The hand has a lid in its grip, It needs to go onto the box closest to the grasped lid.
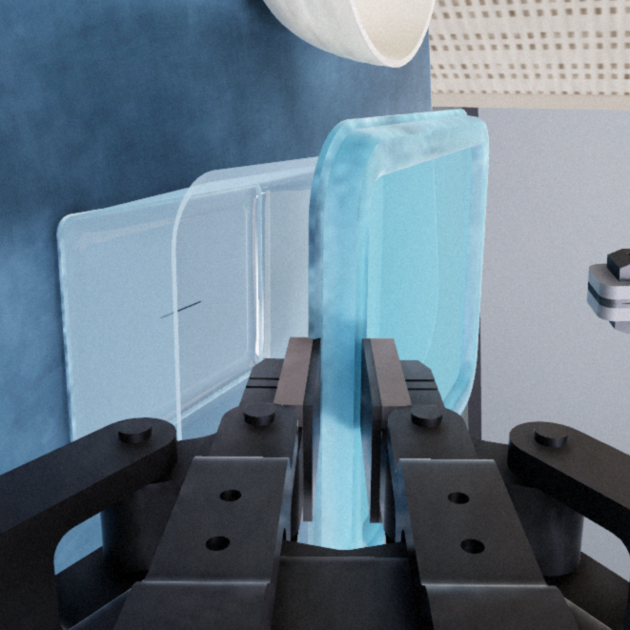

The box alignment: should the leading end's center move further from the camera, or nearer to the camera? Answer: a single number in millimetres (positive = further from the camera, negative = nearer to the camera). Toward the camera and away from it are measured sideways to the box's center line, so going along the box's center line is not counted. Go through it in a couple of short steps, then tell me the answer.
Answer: Leading end at [407, 305], box at [304, 327]
Gap along the axis ≈ 35.6 mm
Pushed straight on, it lands at [303, 291]
Its miss has a component of 6.3 px nearer to the camera
Scale that way ≈ 1.31 px/mm
Offset = 6.3 / 1.31 = 4.8 mm
Answer: 4.8
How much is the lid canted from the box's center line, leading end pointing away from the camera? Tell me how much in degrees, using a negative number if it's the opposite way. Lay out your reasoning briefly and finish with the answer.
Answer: If it were straight, the lid would be seen about 73° from end-on
It's seen about 74° from end-on
Its back end leans 74 - 73 = 1° further from the camera, so its leading end points nearer to the camera
Answer: -1
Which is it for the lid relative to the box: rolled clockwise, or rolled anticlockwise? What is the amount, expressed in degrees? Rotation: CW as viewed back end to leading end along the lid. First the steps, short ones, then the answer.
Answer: Across its leading end, its midline runs from [401, 475] to [414, 113]
Matched to the box, that would run from [400, 477] to [416, 113]
So it's rolled about 1° anticlockwise
Answer: 1° anticlockwise
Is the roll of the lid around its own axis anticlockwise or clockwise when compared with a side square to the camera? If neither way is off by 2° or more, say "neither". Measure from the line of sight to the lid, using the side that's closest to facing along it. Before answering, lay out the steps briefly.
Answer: Across its leading end, its midline runs from [401, 475] to [414, 113]
Square to the camera, that would run from [385, 494] to [430, 120]
So it's rolled about 17° anticlockwise
Answer: anticlockwise
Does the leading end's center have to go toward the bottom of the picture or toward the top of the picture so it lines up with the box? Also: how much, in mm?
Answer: 11.5 mm down
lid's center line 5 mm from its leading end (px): [423, 307]
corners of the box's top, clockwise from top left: [165, 174], [384, 146], [376, 407], [180, 608]
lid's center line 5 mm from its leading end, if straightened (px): [423, 307]
